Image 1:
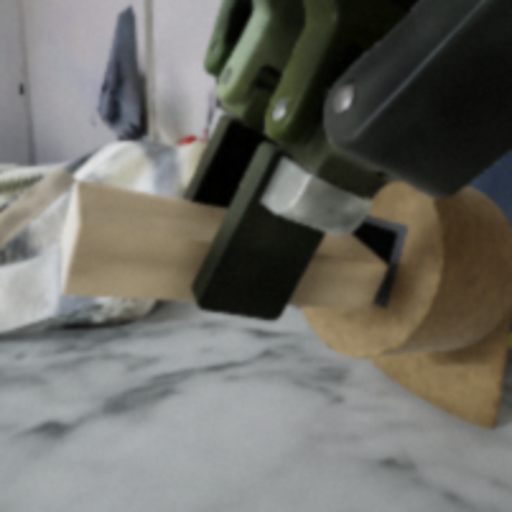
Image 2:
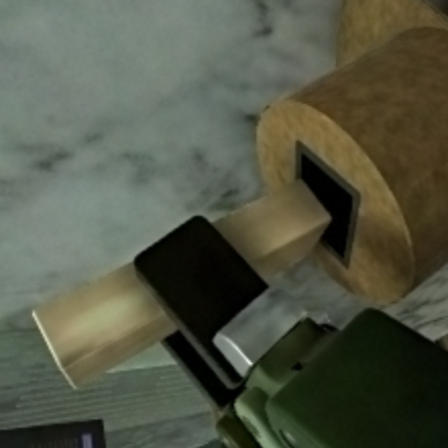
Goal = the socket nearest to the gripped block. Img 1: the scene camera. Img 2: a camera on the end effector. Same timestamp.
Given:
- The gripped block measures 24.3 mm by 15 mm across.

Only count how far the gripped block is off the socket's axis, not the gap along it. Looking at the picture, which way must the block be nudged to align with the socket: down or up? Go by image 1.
Up
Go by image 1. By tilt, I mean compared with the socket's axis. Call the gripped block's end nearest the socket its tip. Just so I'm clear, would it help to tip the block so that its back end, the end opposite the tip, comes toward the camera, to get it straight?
Yes
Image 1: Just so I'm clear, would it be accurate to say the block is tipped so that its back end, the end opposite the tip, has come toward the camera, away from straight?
No
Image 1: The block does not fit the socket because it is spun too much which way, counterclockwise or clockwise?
clockwise
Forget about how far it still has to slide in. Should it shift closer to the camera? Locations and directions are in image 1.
No
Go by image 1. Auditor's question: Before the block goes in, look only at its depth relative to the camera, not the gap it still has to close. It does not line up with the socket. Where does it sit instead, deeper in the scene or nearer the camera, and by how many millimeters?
Nearer the camera, 5.3 mm
